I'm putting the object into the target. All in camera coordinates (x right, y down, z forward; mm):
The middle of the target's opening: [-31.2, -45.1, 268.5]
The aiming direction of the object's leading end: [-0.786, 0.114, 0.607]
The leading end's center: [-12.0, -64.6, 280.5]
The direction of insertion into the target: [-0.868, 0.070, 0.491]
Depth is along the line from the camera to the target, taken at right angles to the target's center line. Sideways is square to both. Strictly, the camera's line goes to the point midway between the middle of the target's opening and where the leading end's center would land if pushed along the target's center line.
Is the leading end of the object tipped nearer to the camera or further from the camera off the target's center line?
further
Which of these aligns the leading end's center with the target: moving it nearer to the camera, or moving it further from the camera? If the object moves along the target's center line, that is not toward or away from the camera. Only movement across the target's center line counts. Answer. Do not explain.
nearer
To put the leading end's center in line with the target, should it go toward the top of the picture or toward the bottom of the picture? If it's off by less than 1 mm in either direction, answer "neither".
down
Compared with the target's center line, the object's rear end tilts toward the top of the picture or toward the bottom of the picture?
up
